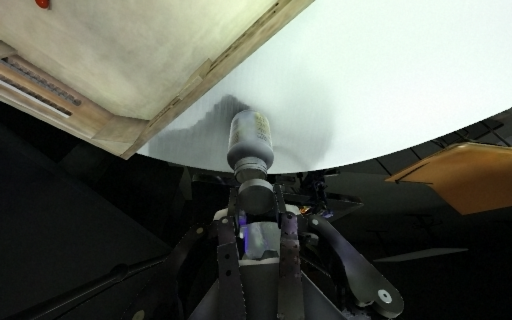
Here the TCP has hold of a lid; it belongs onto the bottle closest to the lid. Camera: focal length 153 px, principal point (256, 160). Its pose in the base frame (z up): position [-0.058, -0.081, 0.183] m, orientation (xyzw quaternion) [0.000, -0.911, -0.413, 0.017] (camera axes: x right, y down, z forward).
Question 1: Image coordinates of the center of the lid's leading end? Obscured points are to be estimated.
(256, 193)
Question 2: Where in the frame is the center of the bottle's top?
(250, 177)
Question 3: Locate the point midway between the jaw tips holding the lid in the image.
(256, 192)
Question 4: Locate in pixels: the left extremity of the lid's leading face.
(238, 194)
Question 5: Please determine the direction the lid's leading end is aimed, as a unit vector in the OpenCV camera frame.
[-0.03, -0.45, 0.89]
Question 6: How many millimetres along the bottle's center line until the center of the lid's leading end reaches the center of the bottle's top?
12.8 mm
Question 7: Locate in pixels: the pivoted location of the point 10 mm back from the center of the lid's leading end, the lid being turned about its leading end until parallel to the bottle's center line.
(256, 202)
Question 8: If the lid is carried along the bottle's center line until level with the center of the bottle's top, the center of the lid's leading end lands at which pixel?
(255, 183)
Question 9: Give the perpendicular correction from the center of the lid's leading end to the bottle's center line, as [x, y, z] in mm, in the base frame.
[5.7, -12.4, 0.0]
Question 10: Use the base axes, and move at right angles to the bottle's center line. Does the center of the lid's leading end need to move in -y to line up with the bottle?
yes
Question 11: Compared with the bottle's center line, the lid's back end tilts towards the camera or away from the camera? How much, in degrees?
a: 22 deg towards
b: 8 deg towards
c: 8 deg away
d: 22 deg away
a
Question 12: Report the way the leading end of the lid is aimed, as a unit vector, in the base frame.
[-0.01, 0.38, -0.93]
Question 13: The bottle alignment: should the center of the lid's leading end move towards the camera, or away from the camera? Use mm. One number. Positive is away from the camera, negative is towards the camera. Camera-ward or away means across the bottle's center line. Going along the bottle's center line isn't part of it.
-12.5
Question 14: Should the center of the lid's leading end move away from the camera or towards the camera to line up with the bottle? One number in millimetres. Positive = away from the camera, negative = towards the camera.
-12.5
